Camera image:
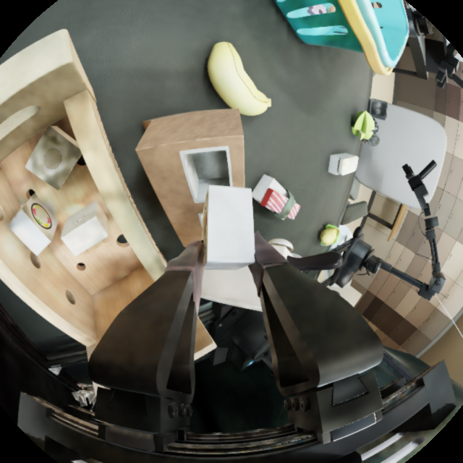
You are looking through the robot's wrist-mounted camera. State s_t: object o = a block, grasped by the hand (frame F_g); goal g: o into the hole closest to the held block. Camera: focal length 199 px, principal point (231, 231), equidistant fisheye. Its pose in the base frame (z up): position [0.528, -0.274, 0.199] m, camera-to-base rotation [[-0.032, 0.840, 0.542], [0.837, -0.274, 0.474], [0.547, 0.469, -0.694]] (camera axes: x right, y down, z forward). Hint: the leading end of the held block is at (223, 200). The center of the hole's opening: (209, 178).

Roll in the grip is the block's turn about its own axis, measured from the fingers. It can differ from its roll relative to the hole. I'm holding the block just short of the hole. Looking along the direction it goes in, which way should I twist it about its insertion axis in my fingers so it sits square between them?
Counterclockwise
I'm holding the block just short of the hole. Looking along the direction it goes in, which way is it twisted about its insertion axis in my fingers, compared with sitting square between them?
Clockwise
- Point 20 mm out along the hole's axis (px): (207, 201)
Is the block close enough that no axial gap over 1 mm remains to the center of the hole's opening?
No
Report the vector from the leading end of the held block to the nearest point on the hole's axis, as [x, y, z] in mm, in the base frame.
[0.0, -7.9, -4.6]
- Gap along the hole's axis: 19.4 mm
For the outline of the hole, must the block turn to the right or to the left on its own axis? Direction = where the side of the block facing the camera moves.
Left
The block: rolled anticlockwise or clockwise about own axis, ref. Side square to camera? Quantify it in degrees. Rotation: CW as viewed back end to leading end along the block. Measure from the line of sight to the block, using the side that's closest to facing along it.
Clockwise, 10 degrees
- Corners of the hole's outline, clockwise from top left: (182, 154), (226, 149), (231, 197), (195, 200)
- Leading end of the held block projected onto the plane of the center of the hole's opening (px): (223, 178)
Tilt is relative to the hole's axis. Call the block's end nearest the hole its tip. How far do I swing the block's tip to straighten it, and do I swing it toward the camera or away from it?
16°, away from the camera
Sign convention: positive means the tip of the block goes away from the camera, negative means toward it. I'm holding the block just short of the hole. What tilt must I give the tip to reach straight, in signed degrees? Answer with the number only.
16
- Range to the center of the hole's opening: 12.8 cm
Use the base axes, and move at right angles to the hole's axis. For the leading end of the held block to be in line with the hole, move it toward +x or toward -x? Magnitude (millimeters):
0.0 mm
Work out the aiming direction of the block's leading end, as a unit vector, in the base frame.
[-0.65, 0.38, -0.65]
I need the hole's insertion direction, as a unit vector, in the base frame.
[-0.42, 0.45, -0.79]
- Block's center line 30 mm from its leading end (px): (224, 253)
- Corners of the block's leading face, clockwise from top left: (208, 183), (251, 187), (234, 213), (202, 211)
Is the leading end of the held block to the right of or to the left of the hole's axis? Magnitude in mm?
Right, 9.1 mm
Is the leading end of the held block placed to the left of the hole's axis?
No
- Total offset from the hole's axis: 9.1 mm
